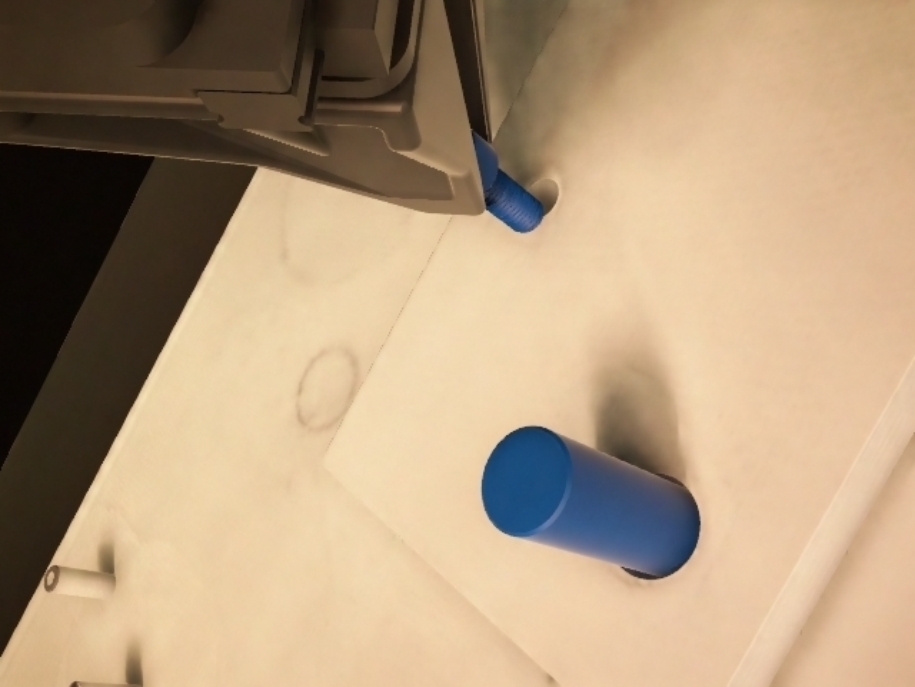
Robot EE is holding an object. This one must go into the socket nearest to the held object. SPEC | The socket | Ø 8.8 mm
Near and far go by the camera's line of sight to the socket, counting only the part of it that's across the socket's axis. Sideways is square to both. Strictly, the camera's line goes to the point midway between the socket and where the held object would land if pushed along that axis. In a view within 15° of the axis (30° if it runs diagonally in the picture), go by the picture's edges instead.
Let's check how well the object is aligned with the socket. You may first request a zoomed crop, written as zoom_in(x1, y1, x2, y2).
zoom_in(450, 160, 600, 310)
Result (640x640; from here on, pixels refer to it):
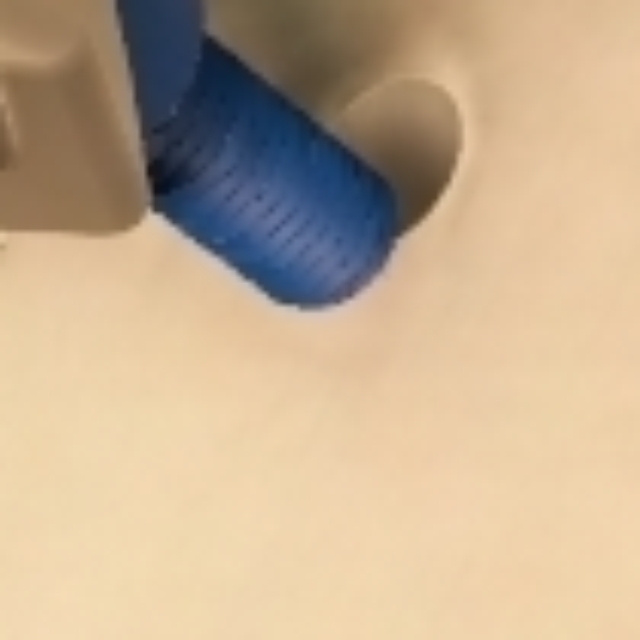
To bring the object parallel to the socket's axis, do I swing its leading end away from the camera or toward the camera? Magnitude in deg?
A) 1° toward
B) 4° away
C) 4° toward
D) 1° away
C
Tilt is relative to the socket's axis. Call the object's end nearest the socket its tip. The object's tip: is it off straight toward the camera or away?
Away, by 4°.
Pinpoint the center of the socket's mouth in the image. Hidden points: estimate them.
[383, 161]
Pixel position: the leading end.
[328, 238]
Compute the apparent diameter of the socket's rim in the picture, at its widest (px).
184 px
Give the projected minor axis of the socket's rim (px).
126 px
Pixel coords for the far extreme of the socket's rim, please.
[331, 125]
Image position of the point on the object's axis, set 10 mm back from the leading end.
[215, 150]
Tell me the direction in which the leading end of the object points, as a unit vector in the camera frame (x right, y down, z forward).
[0.58, 0.30, 0.75]
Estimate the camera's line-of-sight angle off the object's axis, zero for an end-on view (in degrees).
42°
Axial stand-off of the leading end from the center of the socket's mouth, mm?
1.6 mm
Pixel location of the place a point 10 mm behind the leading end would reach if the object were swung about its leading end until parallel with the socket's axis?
[201, 151]
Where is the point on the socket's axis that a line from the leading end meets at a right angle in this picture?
[364, 147]
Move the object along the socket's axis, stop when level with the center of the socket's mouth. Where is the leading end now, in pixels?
[347, 251]
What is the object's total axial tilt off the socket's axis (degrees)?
5°
